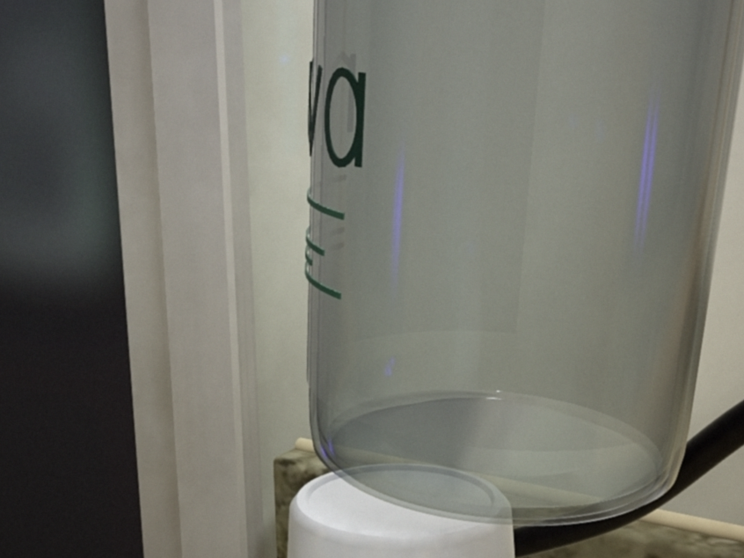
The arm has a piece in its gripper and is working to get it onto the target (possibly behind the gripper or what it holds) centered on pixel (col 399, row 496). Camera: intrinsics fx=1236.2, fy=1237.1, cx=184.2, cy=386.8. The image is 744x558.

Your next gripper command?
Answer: Swing the piece's tail end 4° to the left and 2° further from the camera, pivoting on its leading end. Move the piece 13.6 mm to the left and 3.9 mm nearer to the camera. Then slide it straight on.
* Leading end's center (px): [488, 455]
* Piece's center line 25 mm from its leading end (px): [501, 299]
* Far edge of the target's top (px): [402, 460]
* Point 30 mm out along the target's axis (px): [397, 307]
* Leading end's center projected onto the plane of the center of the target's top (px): [488, 489]
